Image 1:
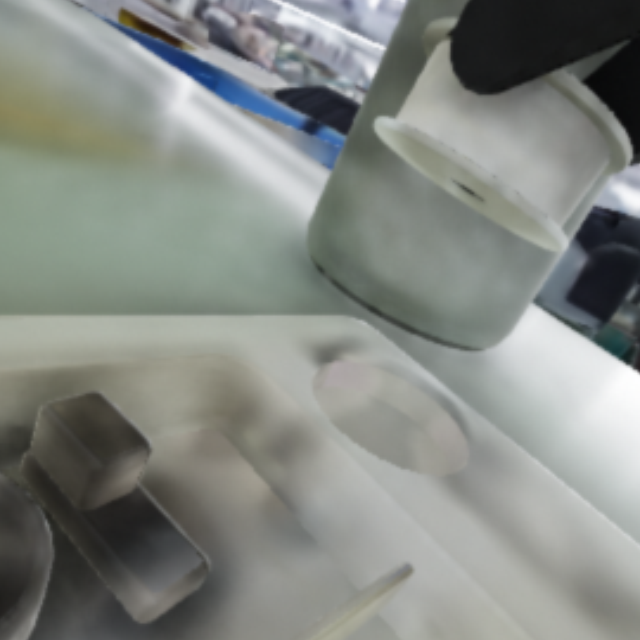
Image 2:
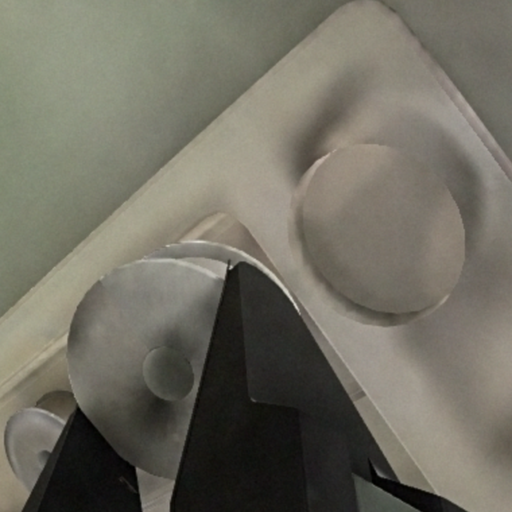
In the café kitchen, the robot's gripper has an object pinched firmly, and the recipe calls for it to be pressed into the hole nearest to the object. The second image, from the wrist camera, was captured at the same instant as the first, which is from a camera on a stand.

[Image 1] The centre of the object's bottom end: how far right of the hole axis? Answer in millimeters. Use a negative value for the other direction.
-6.1
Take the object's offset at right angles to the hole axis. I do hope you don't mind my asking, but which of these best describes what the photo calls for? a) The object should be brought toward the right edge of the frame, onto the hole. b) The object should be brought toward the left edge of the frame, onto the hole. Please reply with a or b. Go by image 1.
a
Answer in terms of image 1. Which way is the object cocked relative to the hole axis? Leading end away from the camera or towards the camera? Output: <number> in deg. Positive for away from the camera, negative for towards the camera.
-9
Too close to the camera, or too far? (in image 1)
Too close.
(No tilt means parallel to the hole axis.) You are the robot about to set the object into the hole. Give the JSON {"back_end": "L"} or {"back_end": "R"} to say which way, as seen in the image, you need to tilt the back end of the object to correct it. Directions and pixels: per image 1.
{"back_end": "L"}
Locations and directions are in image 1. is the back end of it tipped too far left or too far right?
right
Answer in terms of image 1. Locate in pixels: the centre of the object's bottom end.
(466, 192)
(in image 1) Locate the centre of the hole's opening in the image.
(392, 412)
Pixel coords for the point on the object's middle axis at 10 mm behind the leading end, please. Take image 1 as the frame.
(522, 106)
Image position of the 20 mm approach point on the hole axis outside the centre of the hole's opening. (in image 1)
(459, 302)
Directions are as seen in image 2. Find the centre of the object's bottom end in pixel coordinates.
(205, 345)
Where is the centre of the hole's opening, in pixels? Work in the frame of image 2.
(373, 238)
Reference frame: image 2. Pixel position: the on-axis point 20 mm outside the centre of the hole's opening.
(318, 284)
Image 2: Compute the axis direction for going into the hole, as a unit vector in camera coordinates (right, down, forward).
[0.52, -0.28, 0.81]
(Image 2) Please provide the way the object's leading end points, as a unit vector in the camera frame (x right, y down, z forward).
[0.41, -0.18, 0.89]
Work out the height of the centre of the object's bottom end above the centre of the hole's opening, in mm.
33.0 mm
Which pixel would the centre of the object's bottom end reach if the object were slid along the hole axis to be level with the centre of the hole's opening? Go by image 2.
(317, 259)
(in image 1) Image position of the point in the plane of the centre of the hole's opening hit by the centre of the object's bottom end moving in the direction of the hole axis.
(345, 413)
